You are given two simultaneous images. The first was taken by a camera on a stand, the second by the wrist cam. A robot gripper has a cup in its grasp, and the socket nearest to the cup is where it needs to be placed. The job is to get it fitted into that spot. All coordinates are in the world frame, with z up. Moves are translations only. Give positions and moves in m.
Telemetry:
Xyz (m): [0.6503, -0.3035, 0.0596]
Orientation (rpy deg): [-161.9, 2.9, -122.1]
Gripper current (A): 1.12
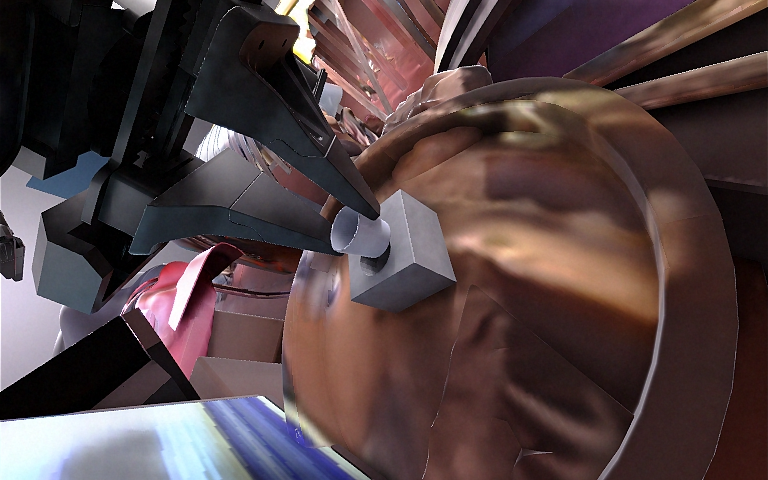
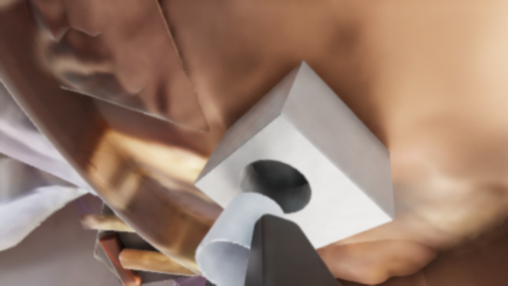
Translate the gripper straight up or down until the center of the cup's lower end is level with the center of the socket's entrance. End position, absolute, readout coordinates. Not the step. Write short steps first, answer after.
Now at [0.6503, -0.3035, 0.0596]
Move by [0.0000, 0.0000, -0.0052]
x: 0.6503 + 0.0000 = 0.6503
y: -0.3035 + 0.0000 = -0.3035
z: 0.0596 - 0.0052 = 0.0544
Final answer: [0.6503, -0.3035, 0.0544]

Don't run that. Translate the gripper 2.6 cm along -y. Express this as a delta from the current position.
[0.0000, -0.0260, 0.0000]
